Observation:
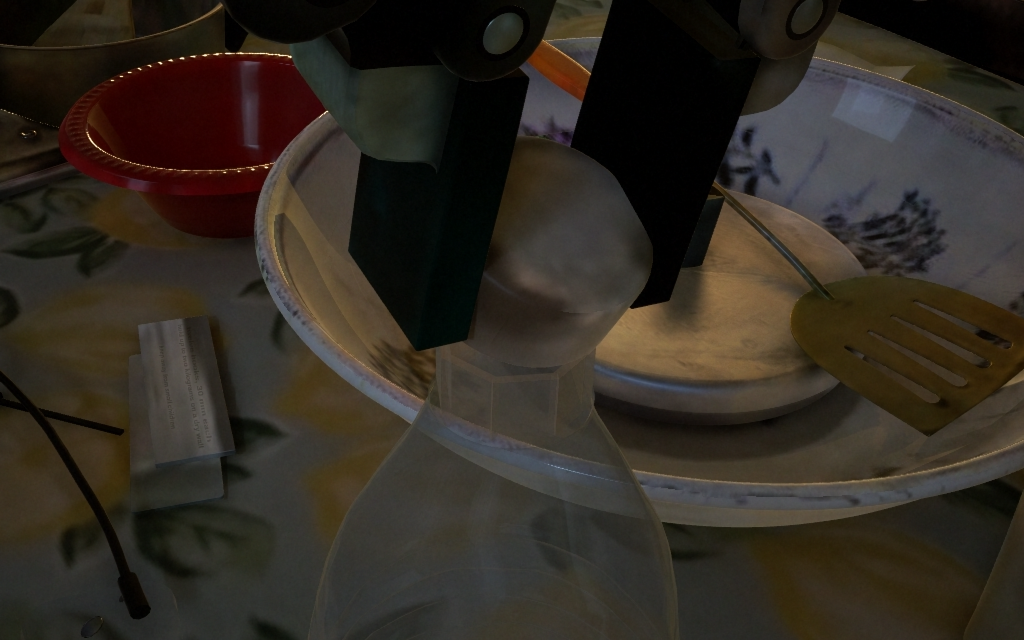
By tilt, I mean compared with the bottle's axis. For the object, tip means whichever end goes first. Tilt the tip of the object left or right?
Right
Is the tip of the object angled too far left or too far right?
Too far left
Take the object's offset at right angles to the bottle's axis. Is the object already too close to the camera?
Yes
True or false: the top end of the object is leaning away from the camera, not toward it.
False
